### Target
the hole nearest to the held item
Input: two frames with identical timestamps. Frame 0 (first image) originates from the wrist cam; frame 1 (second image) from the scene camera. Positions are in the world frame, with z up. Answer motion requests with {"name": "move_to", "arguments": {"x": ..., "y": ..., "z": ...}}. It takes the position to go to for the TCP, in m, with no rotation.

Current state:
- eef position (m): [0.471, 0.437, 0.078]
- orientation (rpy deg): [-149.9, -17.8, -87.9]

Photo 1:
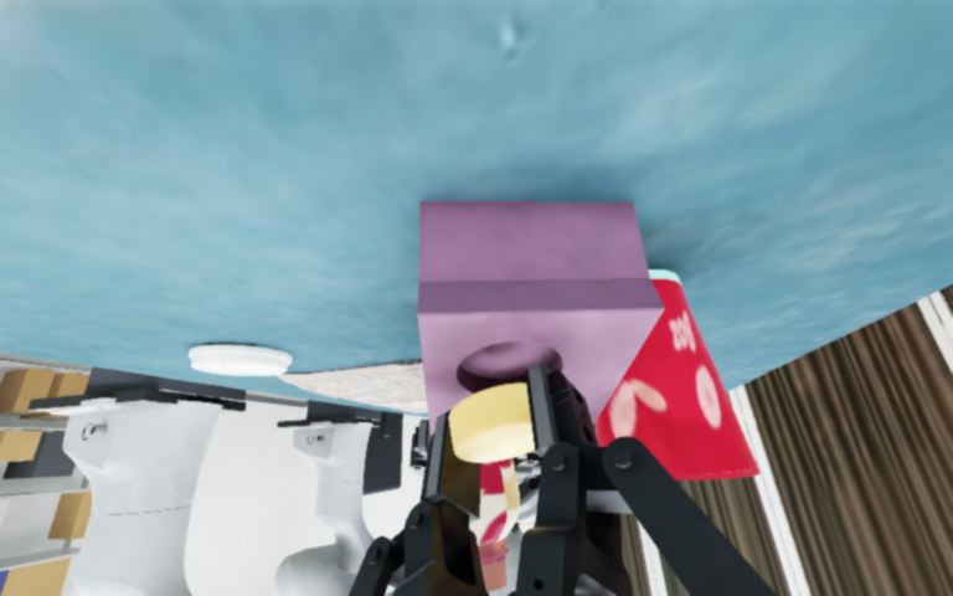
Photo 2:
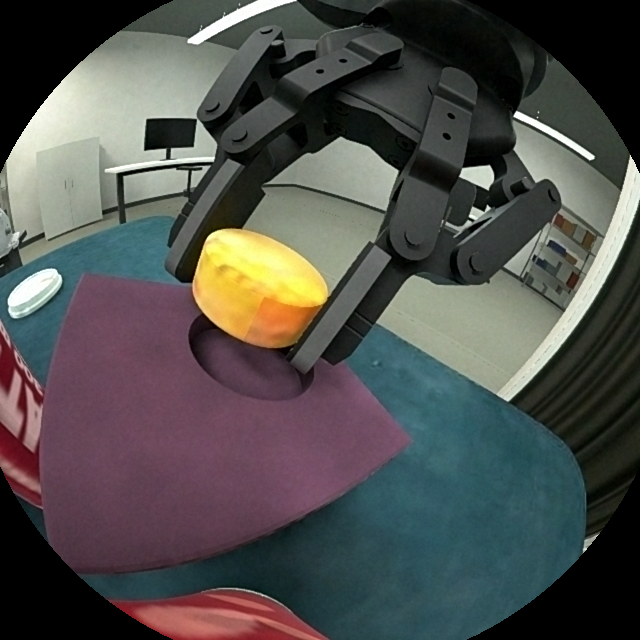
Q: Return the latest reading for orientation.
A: [-149.9, -17.8, -87.9]
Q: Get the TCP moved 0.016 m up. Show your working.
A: Now at [0.471, 0.437, 0.078]
Move by [0.000, 0.000, 0.016]
x: 0.471 + 0.000 = 0.471
y: 0.437 + 0.000 = 0.437
z: 0.078 + 0.016 = 0.094
Final answer: {"name": "move_to", "arguments": {"x": 0.471, "y": 0.437, "z": 0.094}}
